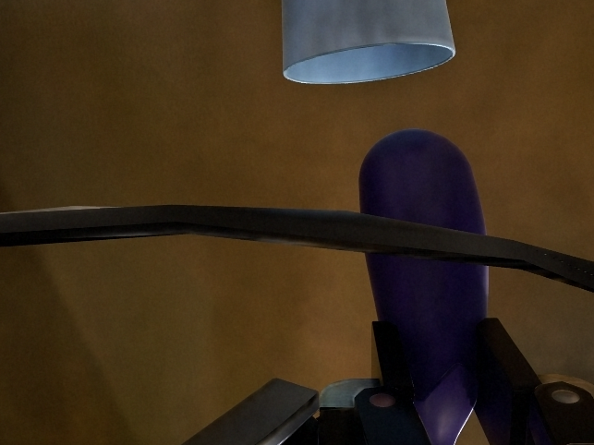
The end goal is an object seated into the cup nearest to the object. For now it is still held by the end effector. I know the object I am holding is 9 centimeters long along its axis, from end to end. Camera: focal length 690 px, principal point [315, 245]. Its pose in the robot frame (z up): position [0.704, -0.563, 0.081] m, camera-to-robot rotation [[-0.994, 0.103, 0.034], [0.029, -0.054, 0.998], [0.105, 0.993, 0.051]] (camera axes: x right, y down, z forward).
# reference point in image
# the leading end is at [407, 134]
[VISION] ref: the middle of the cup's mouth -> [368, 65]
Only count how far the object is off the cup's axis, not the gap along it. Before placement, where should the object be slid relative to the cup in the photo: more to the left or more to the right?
It should be slid more to the left.
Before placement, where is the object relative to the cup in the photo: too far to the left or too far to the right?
It's too far to the right.
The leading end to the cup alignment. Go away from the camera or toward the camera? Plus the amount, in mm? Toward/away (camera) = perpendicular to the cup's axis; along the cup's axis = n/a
Away, 8.0 mm
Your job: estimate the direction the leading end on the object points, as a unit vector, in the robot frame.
[-0.01, 0.35, -0.94]
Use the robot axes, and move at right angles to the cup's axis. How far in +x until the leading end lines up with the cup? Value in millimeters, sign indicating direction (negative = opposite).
+8.1
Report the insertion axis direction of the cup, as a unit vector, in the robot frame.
[0.00, 0.00, -1.00]
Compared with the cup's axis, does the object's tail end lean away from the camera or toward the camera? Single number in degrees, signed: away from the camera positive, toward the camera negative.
-21
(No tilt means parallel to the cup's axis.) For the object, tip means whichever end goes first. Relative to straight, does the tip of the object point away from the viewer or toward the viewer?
away
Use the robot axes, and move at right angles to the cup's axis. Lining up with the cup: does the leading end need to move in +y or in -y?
+y
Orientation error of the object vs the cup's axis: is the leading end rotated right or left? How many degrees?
Left, 1 degree
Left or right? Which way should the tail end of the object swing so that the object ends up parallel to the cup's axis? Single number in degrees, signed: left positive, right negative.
+1
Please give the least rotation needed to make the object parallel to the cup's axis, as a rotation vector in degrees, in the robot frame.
[-21, -1, 0]
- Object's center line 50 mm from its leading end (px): [431, 314]
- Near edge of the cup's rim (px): [364, 47]
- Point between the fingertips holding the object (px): [432, 348]
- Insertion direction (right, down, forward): [-0.11, -0.99, -0.05]
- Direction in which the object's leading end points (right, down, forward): [-0.08, -0.95, 0.30]
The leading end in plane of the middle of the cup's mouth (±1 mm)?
No
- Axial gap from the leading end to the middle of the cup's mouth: 21.0 mm
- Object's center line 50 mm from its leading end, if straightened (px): [425, 316]
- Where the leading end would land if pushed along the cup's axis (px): [400, 55]
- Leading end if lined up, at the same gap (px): [376, 140]
